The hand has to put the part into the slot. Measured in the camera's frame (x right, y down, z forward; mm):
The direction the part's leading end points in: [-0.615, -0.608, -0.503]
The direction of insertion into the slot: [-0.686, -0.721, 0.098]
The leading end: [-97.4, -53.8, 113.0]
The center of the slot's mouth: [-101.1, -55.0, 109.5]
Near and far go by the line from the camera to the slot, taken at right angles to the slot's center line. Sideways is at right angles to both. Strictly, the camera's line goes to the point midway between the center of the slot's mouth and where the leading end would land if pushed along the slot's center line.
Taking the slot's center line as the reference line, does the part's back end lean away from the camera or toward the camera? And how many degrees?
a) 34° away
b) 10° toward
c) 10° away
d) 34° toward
a

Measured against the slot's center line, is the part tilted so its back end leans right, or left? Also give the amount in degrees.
Right, 12°

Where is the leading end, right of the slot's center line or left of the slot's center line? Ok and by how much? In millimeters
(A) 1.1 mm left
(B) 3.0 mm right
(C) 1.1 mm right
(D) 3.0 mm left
B

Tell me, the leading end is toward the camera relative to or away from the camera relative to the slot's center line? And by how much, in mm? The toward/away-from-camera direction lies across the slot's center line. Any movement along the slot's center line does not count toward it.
Away, 3.0 mm
